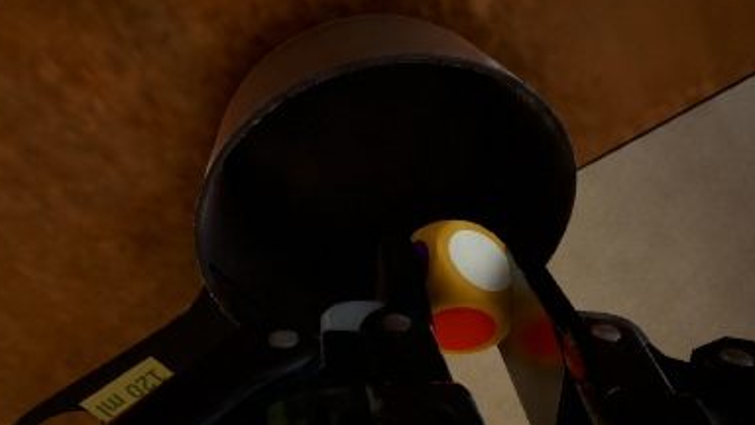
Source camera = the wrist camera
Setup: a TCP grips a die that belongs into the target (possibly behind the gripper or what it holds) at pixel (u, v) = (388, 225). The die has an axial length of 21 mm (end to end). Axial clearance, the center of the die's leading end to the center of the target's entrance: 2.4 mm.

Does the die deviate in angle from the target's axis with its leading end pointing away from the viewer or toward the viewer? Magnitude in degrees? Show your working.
If it were straight, the die would be seen about 40° from end-on
It's seen about 50° from end-on
Its rear end leans 50 - 40 = 10° away from the viewer, so its leading end points toward the viewer
Final answer: 10° toward

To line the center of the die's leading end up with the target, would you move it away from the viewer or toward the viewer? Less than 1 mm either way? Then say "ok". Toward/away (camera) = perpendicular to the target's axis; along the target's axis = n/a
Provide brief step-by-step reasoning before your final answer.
Leading end at (449, 249), target at (388, 225)
Gap along the axis ≈ 2.4 mm
Pushed straight in, it lands at (447, 243)
Its miss has a component of 35.4 px away from the viewer
Scale that way ≈ 3.52 px/mm
Offset = 35.4 / 3.52 = 10.1 mm
Final answer: Toward

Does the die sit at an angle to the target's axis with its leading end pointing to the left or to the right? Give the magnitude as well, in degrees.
11° right

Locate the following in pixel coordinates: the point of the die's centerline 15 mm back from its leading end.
(456, 304)

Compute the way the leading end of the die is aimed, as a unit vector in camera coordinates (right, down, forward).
[0.03, -0.69, 0.73]

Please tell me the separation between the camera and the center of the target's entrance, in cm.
17.2 cm
